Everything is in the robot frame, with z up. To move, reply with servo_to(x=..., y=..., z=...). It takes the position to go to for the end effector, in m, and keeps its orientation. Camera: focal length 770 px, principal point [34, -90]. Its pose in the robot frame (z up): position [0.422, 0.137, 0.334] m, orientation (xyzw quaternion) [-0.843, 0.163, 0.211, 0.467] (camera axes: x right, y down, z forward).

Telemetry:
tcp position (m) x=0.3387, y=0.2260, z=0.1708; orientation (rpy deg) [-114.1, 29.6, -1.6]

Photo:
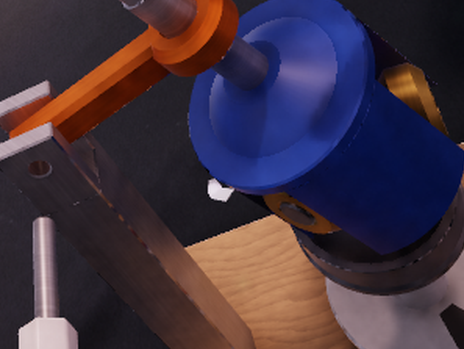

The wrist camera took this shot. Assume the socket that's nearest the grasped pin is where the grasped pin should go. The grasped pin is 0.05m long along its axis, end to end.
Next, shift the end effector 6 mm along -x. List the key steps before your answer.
Now at x=0.3387, y=0.2260, z=0.1708
Move by x=-0.0060, y=0.0000, z=0.0000
x: 0.3387 - 0.0060 = 0.3327
y: 0.2260 + 0.0000 = 0.2260
z: 0.1708 + 0.0000 = 0.1708
Final answer: servo_to(x=0.3327, y=0.2260, z=0.1708)

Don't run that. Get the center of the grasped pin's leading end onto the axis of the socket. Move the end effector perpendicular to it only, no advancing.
servo_to(x=0.3380, y=0.2260, z=0.1706)
